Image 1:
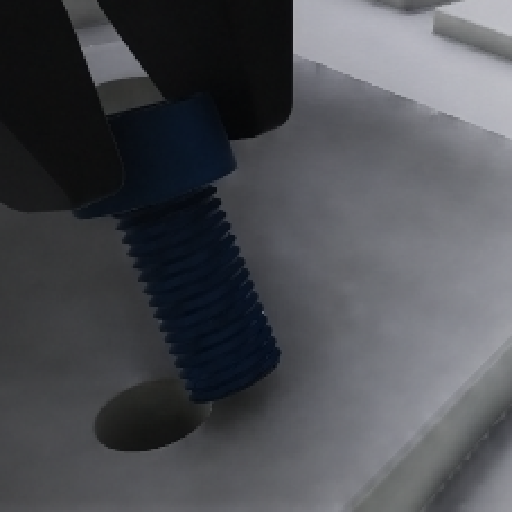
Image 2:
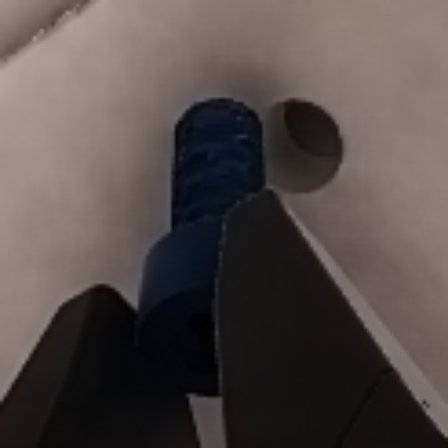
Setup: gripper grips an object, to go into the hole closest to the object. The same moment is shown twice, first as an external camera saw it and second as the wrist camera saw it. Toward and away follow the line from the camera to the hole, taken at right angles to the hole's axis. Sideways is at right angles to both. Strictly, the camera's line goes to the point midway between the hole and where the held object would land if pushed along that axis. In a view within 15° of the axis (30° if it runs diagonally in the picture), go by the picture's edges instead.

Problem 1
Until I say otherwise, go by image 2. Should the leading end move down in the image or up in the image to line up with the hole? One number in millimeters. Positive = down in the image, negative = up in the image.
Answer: 1.8
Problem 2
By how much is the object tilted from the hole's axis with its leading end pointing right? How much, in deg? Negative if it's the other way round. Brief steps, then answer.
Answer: Leading end at (218, 131)
10 mm back along its center line: (218, 199)
If it were straight, that would be at (185, 157)
The difference has a component of 29.1 px right
At about 11.01 px/mm, that's 29.1 / 11.01 = 2.6 mm
Its back end leans asin(2.6 / 10) = 15° that way, so its leading end points left
So: -15
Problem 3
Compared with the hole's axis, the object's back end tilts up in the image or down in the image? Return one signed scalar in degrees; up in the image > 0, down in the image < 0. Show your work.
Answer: Leading end at (218, 131)
10 mm back along its center line: (218, 199)
If it were straight, that would be at (185, 157)
The difference has a component of 43.3 px down in the image
At about 11.06 px/mm, that's 43.3 / 11.06 = 3.9 mm
Its back end leans asin(3.9 / 10) = 23° that way, so its leading end points up in the image
So: -23
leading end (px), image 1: (237, 378)
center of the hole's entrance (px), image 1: (155, 411)
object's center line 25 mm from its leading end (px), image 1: (141, 142)
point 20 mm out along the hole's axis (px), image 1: (147, 240)
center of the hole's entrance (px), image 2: (295, 147)
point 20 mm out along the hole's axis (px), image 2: (238, 203)
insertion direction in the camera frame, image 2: [0.29, -0.13, 0.95]
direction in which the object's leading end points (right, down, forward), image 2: [0.00, -0.52, 0.86]
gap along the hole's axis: 3.5 mm
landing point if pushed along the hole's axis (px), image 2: (228, 124)
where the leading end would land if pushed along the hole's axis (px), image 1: (237, 404)
